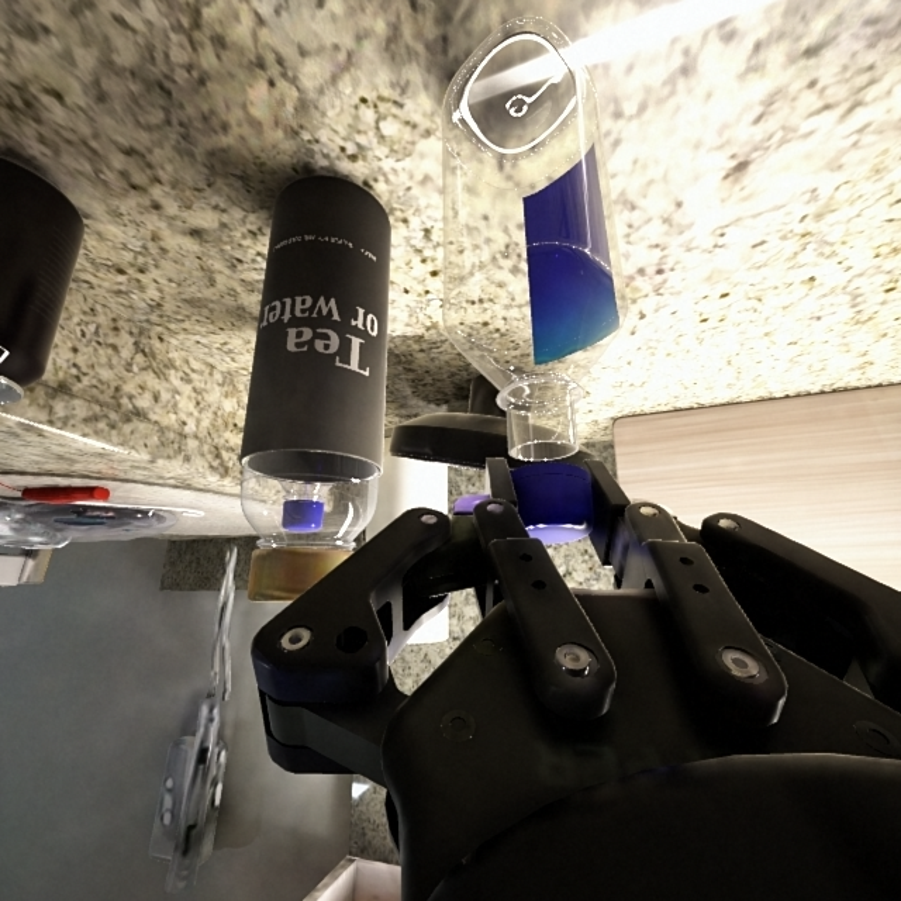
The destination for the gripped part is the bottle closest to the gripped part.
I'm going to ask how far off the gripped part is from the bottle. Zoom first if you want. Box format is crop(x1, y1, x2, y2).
crop(450, 390, 620, 560)
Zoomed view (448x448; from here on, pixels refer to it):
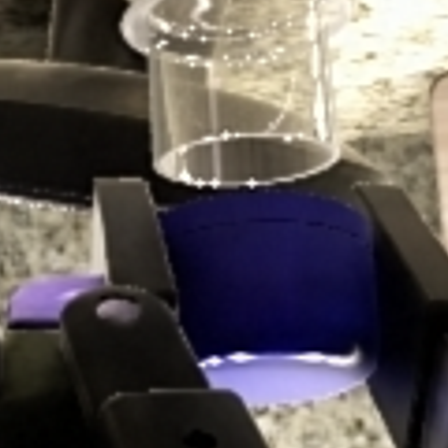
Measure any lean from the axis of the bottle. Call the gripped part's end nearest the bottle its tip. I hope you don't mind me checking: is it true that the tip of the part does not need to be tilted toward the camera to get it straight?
No
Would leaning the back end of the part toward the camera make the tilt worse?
Yes
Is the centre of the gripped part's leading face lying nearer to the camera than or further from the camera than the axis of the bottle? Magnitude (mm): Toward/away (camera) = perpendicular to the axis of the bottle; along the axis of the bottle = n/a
Nearer, 1.7 mm
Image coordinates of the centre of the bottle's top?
(245, 160)
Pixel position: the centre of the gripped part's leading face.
(253, 236)
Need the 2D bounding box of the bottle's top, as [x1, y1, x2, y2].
[153, 131, 342, 185]
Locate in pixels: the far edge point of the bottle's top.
(247, 185)
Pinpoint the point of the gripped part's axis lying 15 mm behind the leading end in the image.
(261, 344)
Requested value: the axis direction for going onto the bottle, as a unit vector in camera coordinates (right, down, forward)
[-0.01, -0.95, 0.30]
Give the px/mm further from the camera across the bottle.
2.1
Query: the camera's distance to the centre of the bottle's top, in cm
16.8 cm
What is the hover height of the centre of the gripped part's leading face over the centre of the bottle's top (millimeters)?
11.1 mm
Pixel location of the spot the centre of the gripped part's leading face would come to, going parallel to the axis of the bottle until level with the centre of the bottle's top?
(247, 157)
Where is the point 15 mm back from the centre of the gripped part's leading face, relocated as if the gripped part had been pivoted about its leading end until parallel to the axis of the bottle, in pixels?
(261, 348)
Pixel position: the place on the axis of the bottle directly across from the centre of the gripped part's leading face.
(251, 239)
